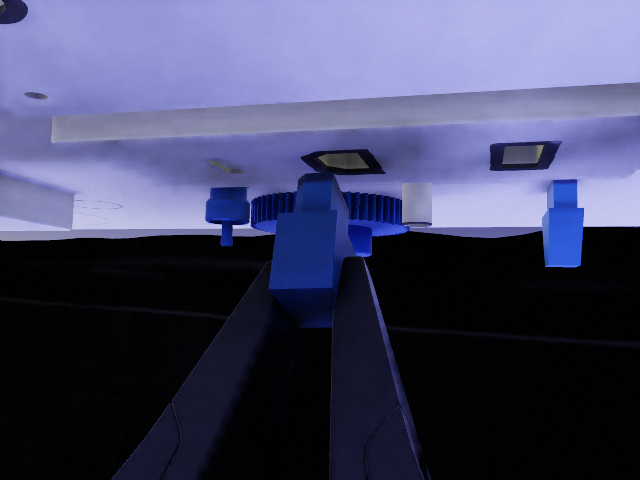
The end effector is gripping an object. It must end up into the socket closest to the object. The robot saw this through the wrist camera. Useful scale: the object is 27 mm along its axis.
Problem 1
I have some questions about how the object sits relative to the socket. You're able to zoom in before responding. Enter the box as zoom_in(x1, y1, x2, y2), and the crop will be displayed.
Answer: zoom_in(220, 90, 440, 310)
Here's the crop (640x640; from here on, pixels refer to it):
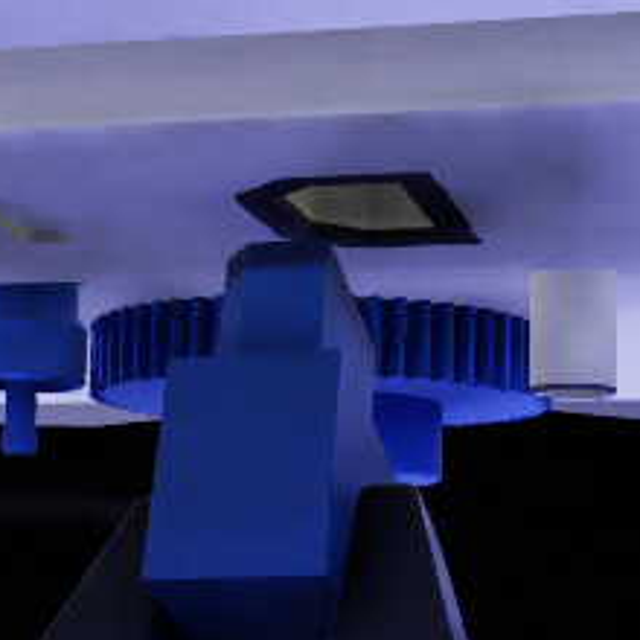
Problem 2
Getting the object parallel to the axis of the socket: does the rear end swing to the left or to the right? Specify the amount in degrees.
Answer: Right, 2.6°
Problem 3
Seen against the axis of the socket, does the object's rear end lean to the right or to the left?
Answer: Left
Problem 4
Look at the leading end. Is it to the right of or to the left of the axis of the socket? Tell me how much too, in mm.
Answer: Left, 4 mm
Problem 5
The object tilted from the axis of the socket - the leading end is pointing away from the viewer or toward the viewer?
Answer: Away
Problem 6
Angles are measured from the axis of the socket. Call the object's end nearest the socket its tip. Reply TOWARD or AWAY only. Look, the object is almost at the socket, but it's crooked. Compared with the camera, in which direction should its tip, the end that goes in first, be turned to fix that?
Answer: TOWARD
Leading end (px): (301, 302)
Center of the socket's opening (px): (357, 214)
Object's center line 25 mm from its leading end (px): (275, 615)
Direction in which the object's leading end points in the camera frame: [0.07, -0.89, 0.46]
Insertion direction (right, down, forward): [0.03, -0.99, 0.10]
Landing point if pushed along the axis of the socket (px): (303, 213)
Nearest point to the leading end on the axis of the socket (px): (355, 303)
